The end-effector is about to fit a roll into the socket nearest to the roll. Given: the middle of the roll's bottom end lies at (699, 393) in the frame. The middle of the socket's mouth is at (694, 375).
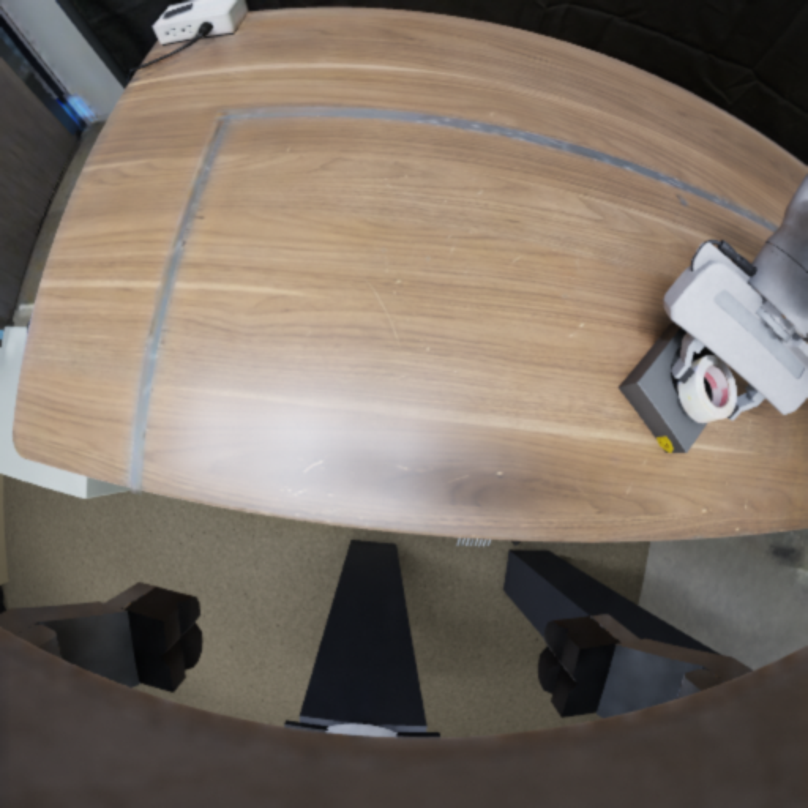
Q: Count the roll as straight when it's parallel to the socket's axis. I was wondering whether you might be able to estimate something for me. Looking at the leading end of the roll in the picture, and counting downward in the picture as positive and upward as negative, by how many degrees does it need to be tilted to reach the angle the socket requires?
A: -6°
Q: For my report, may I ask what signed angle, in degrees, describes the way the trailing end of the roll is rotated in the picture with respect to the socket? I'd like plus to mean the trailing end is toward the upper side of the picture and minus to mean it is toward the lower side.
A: +6°
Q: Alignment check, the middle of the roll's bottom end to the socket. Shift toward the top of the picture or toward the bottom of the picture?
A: Up
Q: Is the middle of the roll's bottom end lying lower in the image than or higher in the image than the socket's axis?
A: Lower
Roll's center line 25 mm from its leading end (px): (715, 387)
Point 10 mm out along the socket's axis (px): (699, 374)
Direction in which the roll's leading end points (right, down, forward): [-0.09, 0.20, 0.98]
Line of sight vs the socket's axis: 44°
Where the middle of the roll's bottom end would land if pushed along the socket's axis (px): (696, 393)
